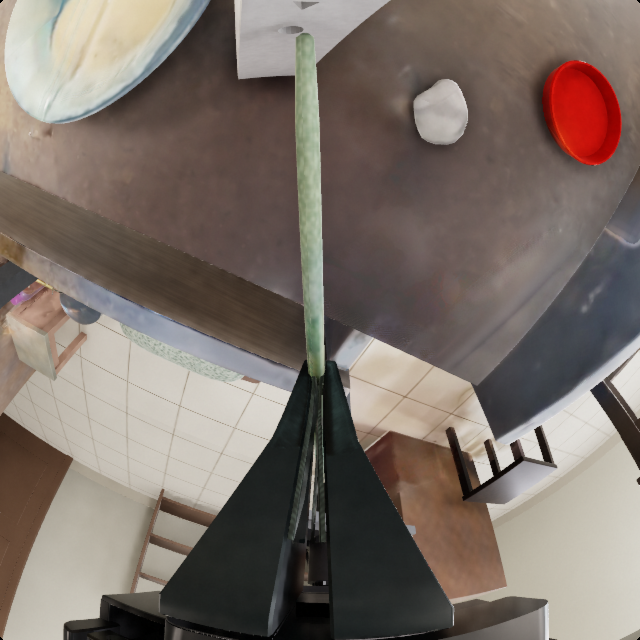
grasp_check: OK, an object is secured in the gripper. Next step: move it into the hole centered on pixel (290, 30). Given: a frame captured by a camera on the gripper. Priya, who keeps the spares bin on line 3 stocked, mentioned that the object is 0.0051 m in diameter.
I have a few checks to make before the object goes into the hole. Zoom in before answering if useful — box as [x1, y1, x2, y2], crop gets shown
[210, 0, 390, 180]
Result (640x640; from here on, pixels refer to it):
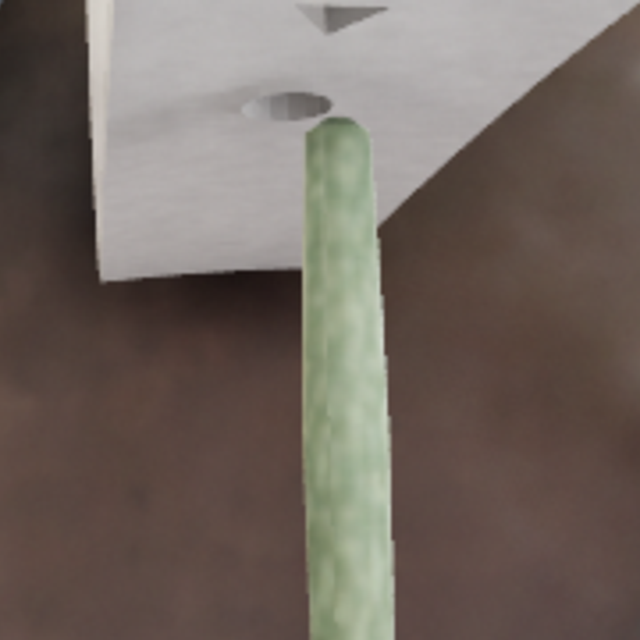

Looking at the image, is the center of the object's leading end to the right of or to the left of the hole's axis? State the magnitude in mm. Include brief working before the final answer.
Leading end at (336, 121), hole at (287, 107)
Gap along the axis ≈ 3.3 mm
Pushed straight in, it lands at (334, 77)
Its miss has a component of 48.1 px right
Scale that way ≈ 16.21 px/mm
Offset = 48.1 / 16.21 = 3.0 mm
=> Right, 3.0 mm

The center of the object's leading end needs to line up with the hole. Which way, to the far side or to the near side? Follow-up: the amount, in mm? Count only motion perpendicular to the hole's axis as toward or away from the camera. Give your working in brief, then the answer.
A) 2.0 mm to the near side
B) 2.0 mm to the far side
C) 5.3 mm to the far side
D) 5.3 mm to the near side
Leading end at (336, 121), hole at (287, 107)
Gap along the axis ≈ 3.3 mm
Pushed straight in, it lands at (334, 77)
Its miss has a component of 27.4 px to the near side
Scale that way ≈ 5.13 px/mm
Offset = 27.4 / 5.13 = 5.3 mm
=> C

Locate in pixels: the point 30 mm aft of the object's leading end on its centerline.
(350, 569)

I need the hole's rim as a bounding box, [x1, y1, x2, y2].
[242, 92, 333, 121]

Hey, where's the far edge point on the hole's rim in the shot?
(289, 121)

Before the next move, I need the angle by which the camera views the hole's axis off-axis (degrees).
69°

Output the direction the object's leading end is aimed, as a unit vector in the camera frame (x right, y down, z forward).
[-0.02, -0.84, -0.53]

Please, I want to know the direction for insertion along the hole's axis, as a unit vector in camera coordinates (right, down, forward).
[-0.04, -0.84, -0.54]

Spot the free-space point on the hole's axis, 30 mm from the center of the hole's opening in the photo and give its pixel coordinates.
(311, 520)

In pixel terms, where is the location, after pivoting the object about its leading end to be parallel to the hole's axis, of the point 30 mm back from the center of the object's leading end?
(360, 568)
